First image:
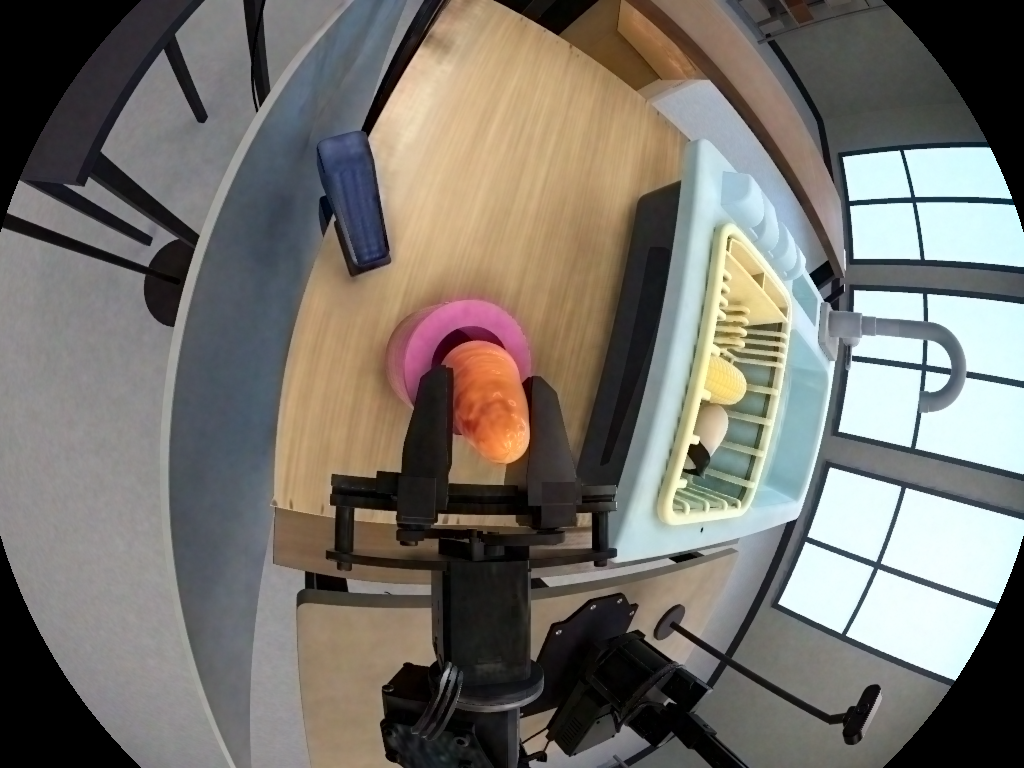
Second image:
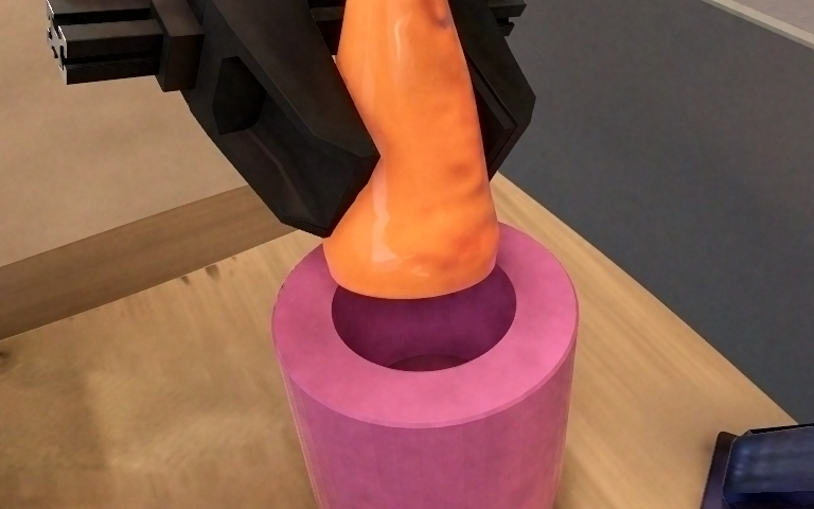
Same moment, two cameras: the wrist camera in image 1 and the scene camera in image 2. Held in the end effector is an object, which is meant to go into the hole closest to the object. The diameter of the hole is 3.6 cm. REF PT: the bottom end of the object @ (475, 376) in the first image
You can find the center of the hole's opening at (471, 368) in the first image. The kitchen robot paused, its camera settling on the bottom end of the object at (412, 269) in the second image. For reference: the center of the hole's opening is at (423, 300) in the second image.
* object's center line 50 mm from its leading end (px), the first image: (502, 436)
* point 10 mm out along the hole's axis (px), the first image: (480, 370)
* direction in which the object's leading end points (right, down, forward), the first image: [-0.24, -0.37, 0.90]
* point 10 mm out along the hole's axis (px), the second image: (420, 261)
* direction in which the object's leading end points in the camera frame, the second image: [0.06, 0.93, 0.36]
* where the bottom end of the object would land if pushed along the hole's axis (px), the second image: (414, 292)
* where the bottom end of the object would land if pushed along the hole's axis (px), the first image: (470, 375)
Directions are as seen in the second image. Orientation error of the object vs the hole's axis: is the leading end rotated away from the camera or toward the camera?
toward
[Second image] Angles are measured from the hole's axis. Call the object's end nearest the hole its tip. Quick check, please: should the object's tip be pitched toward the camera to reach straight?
No
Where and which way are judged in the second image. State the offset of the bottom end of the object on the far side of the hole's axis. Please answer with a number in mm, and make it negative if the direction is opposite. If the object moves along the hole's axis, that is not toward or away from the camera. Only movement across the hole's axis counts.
2.6
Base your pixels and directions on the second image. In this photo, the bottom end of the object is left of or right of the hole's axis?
left
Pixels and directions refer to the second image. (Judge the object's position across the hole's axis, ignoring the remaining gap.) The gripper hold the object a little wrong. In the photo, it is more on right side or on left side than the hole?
Left side
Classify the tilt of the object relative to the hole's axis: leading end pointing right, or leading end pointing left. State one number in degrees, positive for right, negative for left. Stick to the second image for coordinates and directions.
-1
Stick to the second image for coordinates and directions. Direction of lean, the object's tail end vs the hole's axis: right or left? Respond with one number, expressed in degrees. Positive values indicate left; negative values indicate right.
-1
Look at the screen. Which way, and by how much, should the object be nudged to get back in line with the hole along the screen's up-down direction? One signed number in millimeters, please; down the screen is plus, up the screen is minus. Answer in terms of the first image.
-3.0 mm
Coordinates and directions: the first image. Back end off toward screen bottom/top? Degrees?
Toward screen bottom, 17°
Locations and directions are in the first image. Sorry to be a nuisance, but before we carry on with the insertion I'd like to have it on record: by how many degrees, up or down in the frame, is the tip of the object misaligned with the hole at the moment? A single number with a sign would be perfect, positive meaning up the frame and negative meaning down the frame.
+17°
